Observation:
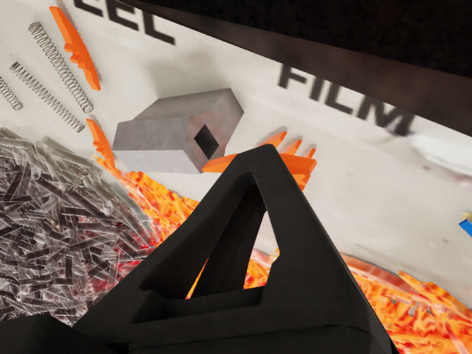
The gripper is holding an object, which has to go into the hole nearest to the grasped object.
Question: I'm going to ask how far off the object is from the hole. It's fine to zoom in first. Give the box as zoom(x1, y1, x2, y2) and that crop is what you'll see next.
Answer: zoom(140, 80, 310, 250)
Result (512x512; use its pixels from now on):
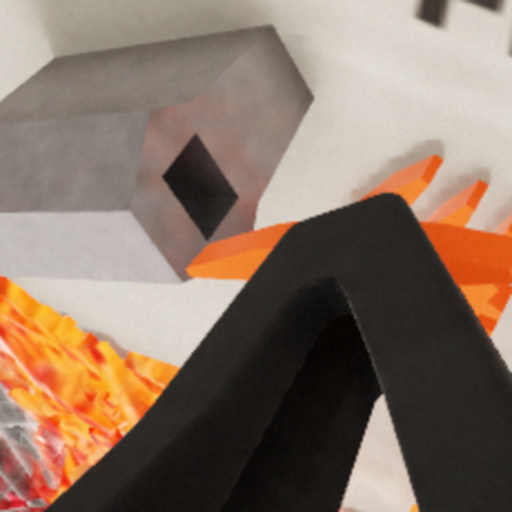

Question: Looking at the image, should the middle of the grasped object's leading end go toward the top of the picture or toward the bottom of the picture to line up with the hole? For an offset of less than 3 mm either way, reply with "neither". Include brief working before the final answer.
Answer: Leading end at (199, 259), hole at (201, 187)
Gap along the axis ≈ 5.8 mm
Pushed straight in, it lands at (169, 258)
Its miss has a component of 71.3 px toward the bottom of the picture
Scale that way ≈ 7.3 px/mm
Offset = 71.3 / 7.3 = 9.8 mm
=> up

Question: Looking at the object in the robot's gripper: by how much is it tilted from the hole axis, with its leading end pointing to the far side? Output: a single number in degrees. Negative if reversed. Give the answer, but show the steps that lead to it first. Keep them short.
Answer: If it were straight, the object would be seen about 45° from end-on
It's seen about 45° from end-on
Its rear end leans 45 - 45 = 0°
=> 0

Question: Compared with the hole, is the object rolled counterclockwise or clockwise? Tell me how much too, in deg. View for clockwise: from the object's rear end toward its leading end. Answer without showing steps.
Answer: 8° clockwise

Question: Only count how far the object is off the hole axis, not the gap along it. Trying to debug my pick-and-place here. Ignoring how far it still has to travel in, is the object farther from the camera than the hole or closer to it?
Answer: Closer

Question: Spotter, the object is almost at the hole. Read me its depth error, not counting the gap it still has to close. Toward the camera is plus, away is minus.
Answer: +6.2 mm

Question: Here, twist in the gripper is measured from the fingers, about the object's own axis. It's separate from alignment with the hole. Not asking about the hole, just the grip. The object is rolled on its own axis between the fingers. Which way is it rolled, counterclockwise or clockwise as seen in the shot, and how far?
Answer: Clockwise, 12°

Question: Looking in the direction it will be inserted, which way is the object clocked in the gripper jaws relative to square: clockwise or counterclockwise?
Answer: Clockwise

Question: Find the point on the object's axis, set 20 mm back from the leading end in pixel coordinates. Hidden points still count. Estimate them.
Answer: (317, 262)

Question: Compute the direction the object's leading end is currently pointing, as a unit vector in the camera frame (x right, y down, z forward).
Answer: [-0.76, -0.03, 0.65]

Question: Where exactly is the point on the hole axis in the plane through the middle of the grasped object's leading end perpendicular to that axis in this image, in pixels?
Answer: (231, 186)
